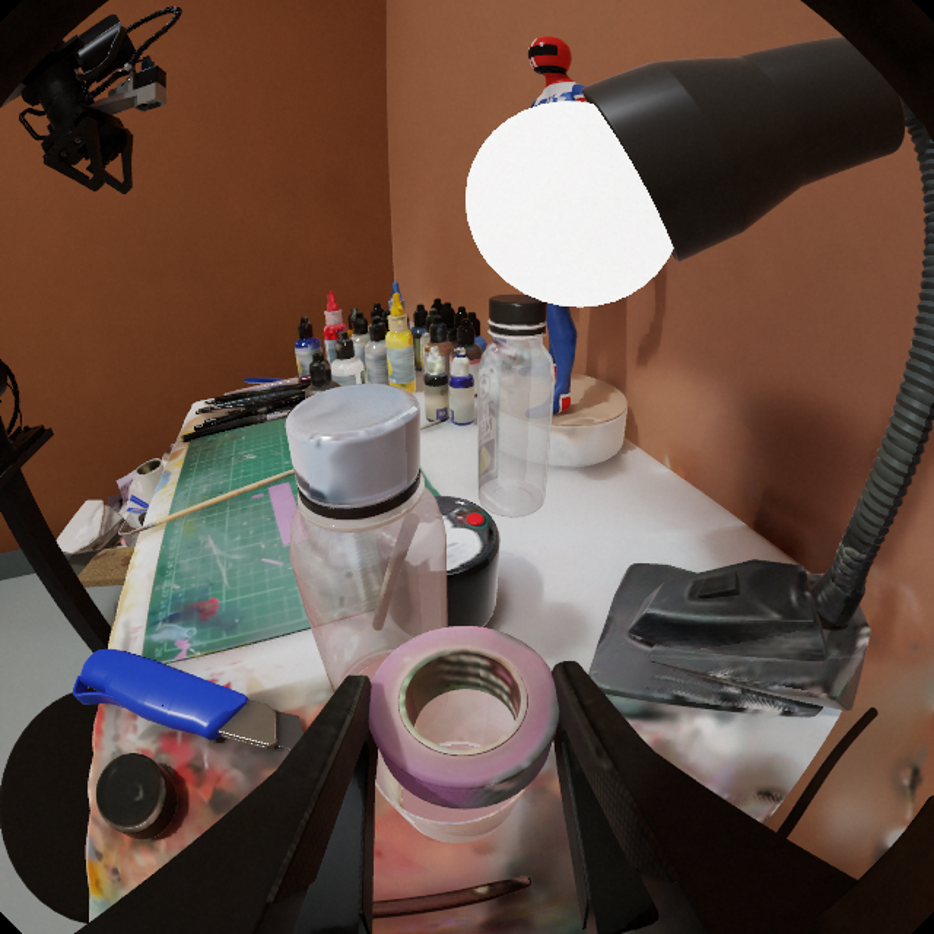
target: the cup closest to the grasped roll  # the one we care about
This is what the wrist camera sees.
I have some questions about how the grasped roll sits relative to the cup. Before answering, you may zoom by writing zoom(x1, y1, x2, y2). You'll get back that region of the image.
zoom(250, 524, 660, 934)
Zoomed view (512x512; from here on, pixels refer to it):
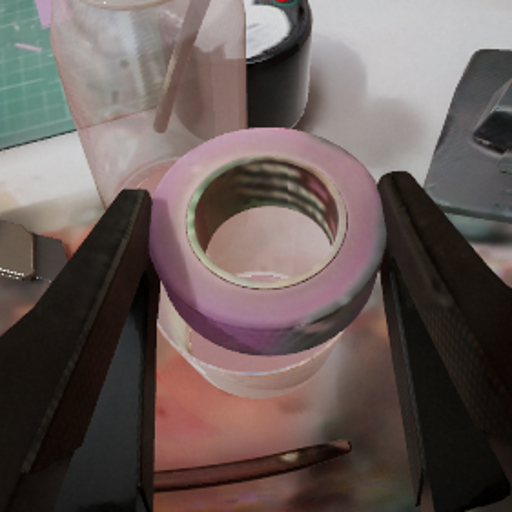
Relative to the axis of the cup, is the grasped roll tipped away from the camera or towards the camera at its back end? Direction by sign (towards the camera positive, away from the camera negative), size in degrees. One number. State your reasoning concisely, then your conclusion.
If it were straight, the grasped roll would be seen about 25° from end-on
It's seen about 26° from end-on
Its back end leans 26 - 25 = 1° away from the camera, so its lower end points towards the camera
Answer: -1
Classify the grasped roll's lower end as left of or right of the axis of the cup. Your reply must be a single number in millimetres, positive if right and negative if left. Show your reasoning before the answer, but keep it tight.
Lower end at (269, 258), cup at (251, 276)
Gap along the axis ≈ 32.4 mm
Pushed straight in, it lands at (271, 309)
Its miss has a component of 16.7 px right
Scale that way ≈ 4.04 px/mm
Offset = 16.7 / 4.04 = 4.1 mm
Answer: 4.1
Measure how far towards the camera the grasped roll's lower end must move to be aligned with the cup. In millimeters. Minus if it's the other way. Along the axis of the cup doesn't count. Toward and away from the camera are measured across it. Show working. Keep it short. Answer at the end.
Lower end at (269, 258), cup at (251, 276)
Gap along the axis ≈ 32.4 mm
Pushed straight in, it lands at (271, 309)
Its miss has a component of 35.1 px towards the camera
Scale that way ≈ 3.51 px/mm
Offset = 35.1 / 3.51 = 10.0 mm
Answer: -10.0
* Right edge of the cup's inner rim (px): (356, 264)
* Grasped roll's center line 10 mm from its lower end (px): (267, 235)
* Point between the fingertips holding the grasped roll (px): (265, 203)
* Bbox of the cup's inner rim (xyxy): [148, 191, 356, 371]
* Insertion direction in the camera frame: [0.02, 0.85, 0.52]
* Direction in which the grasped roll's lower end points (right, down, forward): [0.02, 0.86, 0.50]
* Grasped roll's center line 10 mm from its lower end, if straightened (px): (268, 236)
